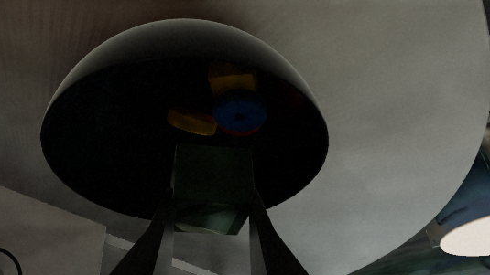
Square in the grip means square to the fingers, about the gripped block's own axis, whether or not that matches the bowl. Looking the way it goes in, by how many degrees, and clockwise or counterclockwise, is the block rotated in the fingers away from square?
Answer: It's rotated 10° clockwise away from square.

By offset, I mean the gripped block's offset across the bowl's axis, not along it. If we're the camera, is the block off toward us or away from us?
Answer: toward us

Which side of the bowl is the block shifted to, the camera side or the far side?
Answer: The camera side, 30 mm.

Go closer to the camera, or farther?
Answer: Farther.

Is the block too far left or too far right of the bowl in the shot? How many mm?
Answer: Right, 13 mm

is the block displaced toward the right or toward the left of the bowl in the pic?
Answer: toward the right

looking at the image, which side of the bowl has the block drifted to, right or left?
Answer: right
